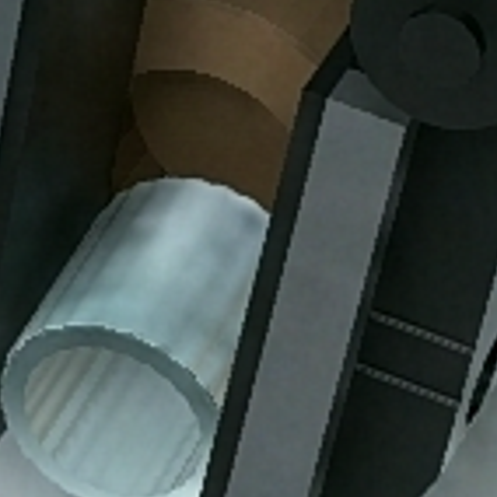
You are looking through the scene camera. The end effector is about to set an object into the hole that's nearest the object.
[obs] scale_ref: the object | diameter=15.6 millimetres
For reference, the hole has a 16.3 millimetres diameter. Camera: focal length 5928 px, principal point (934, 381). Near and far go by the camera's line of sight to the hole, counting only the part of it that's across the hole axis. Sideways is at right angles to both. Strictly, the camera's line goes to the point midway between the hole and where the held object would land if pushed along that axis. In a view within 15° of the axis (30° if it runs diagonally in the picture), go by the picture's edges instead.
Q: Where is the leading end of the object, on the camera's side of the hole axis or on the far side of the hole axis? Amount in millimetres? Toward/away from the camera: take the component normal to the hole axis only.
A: 3.7 mm to the far side

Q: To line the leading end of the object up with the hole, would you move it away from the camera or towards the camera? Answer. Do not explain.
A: Towards

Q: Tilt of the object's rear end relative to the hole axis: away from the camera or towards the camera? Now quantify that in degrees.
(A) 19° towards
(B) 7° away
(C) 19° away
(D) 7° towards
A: B

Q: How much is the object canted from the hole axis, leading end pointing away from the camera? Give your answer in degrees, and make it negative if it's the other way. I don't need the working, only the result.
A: -7

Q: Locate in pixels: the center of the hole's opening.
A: (194, 180)

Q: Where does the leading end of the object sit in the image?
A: (208, 268)

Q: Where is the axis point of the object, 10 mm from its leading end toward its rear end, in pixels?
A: (151, 361)

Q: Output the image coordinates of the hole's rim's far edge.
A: (135, 262)

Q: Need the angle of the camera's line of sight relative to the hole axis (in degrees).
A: 36

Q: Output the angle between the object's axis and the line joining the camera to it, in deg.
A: 44

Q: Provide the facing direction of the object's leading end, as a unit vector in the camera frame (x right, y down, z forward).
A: [0.28, -0.60, 0.75]

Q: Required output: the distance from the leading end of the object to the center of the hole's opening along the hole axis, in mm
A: 2.0

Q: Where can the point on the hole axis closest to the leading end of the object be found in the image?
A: (183, 194)

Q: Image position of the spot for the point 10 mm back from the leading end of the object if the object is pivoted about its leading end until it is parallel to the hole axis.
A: (154, 344)
